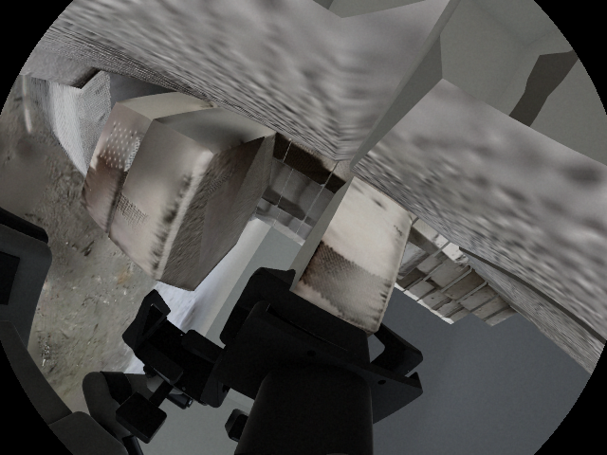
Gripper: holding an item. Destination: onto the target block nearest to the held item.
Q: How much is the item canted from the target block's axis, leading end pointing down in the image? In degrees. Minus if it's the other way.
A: -1
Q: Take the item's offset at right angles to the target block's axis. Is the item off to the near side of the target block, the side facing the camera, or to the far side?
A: far
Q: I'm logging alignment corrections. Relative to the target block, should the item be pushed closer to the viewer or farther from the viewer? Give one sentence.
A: It should be pushed closer to the viewer.
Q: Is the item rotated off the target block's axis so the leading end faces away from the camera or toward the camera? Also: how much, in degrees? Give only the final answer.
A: Toward, 1 deg
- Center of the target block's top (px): (228, 216)
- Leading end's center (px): (299, 257)
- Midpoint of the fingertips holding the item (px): (327, 296)
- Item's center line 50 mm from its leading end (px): (335, 279)
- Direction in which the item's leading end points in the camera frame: [-0.86, -0.52, 0.00]
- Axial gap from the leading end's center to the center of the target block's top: 92.3 mm
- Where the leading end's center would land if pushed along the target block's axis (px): (232, 217)
